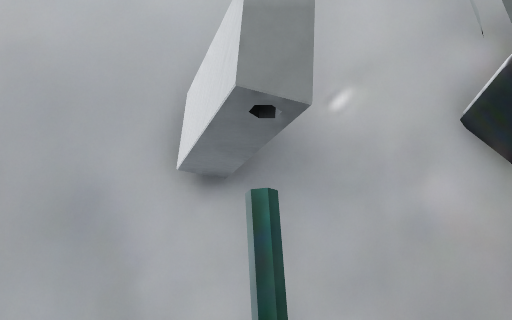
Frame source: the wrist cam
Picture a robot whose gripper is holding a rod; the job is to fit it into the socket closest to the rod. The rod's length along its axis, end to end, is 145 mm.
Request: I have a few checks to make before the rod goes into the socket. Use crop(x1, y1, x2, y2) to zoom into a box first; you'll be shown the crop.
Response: crop(170, 60, 430, 320)
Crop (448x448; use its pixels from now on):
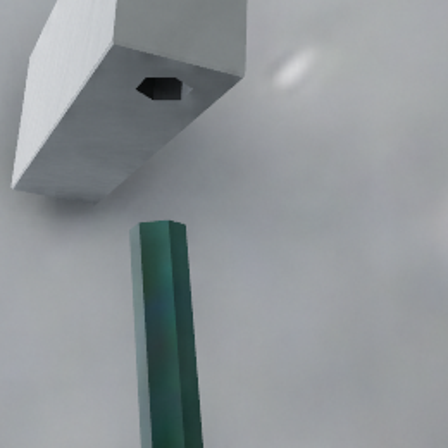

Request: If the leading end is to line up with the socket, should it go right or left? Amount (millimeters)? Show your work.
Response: Leading end at (157, 227), socket at (163, 89)
Gap along the axis ≈ 21.2 mm
Pushed straight in, it lands at (166, 90)
Its miss has a component of 2.8 px right
Scale that way ≈ 6.67 px/mm
Offset = 2.8 / 6.67 = 0.4 mm
Answer: 0.4 mm left

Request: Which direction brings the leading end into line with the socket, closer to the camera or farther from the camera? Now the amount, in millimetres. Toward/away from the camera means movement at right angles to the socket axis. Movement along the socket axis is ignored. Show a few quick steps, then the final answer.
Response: Leading end at (157, 227), socket at (163, 89)
Gap along the axis ≈ 21.2 mm
Pushed straight in, it lands at (166, 90)
Its miss has a component of 1.1 px farther from the camera
Scale that way ≈ 3.03 px/mm
Offset = 1.1 / 3.03 = 0.4 mm
Answer: 0.4 mm closer

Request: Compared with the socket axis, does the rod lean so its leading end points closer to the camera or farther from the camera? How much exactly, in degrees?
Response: 2° closer

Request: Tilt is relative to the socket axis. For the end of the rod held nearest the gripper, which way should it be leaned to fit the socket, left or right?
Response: left
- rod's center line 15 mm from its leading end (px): (164, 336)
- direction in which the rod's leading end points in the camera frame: [-0.06, -0.95, 0.31]
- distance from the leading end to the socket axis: 0.6 mm
